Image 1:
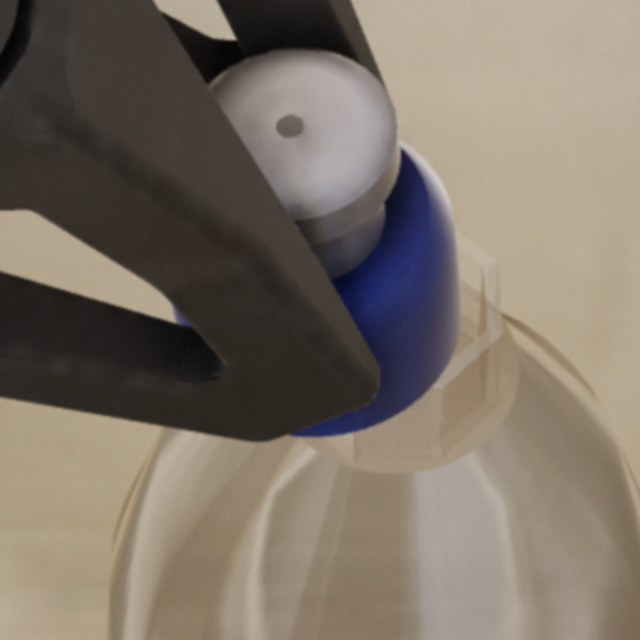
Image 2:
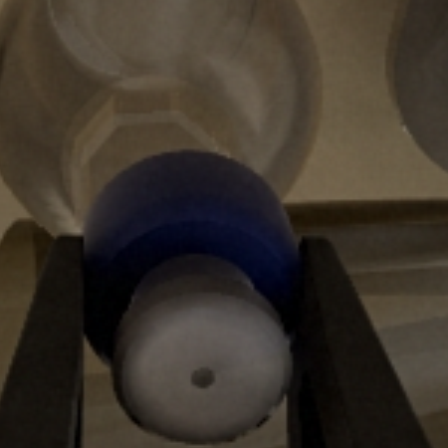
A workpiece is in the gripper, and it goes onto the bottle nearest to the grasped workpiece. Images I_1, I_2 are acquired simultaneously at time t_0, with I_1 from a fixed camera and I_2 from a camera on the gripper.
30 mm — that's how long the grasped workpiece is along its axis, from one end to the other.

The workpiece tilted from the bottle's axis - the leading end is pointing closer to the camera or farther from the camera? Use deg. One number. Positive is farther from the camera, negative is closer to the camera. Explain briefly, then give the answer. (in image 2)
Leading end at x=186, y=250
30 mm back along its center line: x=202, y=378
If it were straight, that would be at x=195, y=354
The difference has a component of 24.5 px farther from the camera
At about 8.95 px/mm, that's 24.5 / 8.95 = 2.7 mm
Its back end leans asin(2.7 / 30) = 5° that way, so its leading end points closer to the camera
So: -5
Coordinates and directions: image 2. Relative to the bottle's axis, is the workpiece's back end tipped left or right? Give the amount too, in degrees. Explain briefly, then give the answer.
Leading end at x=186, y=250
30 mm back along its center line: x=202, y=378
If it were straight, that would be at x=195, y=354
The difference has a component of 6.1 px right
At about 9.98 px/mm, that's 6.1 / 9.98 = 0.6 mm
Its back end leans asin(0.6 / 30) = 1° that way, so its leading end points left
So: Right, 1°
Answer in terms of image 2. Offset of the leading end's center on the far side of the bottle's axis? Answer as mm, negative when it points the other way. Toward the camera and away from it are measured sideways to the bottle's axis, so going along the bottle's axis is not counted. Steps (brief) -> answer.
Image 2: leading end at x=186, y=250, bottle at x=152, y=189
Image 1: leading end at x=320, y=314, bottle at x=395, y=300
Let g be the gap along the axis, d the offset away from image 2's camera, and s the offset to the right in image 2
s ≈ 3.8 mm
In image 2 it looks 7.6 mm out along the axis: 0.3 g + 0.95 d - 0.04 s = 7.6
In image 1 it looks -1.6 mm out along the axis: 0.56 g - 0.05 d - 0.82 s = -1.6
Solving: g = 3.3 mm, d = 7.1 mm
So: 7.1
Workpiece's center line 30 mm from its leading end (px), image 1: x=290, y=126
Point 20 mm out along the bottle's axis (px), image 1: x=399, y=173
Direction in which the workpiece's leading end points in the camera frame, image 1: [0.09, 0.56, 0.83]
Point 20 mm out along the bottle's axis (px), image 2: x=153, y=244
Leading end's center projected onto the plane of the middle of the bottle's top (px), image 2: x=185, y=241
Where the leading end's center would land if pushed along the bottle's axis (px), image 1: x=319, y=334
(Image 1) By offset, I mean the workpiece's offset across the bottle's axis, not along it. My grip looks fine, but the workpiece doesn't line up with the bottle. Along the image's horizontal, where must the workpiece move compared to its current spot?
To the right of it.
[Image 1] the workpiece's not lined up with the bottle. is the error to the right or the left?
to the left
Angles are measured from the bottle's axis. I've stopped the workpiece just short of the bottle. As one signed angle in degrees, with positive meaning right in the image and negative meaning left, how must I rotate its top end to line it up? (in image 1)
5°
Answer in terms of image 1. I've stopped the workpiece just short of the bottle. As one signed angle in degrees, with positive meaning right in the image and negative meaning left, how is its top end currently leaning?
-5°
